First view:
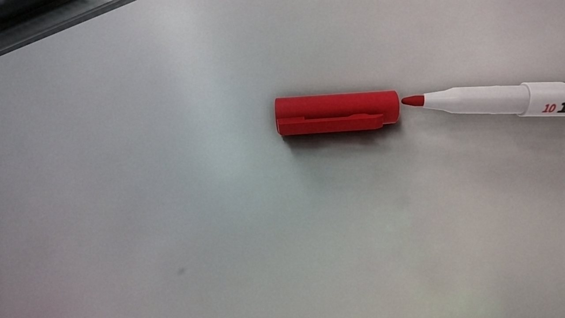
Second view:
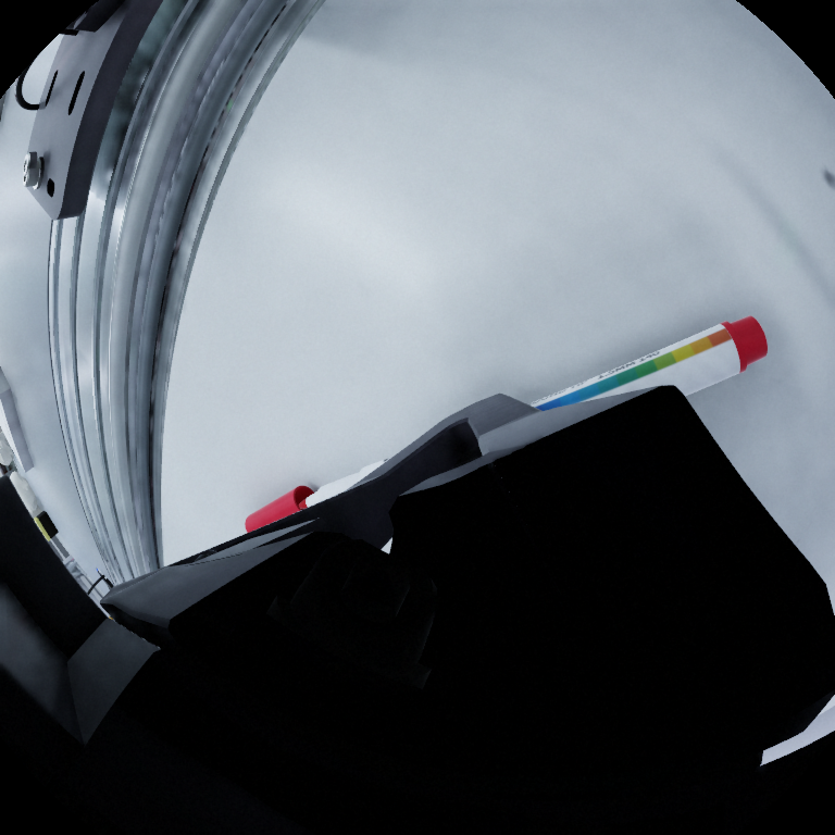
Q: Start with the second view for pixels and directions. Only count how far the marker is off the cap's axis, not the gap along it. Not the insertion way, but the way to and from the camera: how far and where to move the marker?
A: 4.6 mm farther from the camera
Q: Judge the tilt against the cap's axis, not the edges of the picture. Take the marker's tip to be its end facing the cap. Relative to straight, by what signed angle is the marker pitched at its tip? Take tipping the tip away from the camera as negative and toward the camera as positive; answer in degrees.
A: -3°
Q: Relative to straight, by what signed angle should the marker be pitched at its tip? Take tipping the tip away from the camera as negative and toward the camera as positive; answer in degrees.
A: +3°
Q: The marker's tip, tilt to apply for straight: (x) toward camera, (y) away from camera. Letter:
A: x
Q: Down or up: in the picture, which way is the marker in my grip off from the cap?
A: down
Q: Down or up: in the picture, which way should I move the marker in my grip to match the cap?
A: up
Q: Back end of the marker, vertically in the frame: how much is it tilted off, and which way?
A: 7°, down
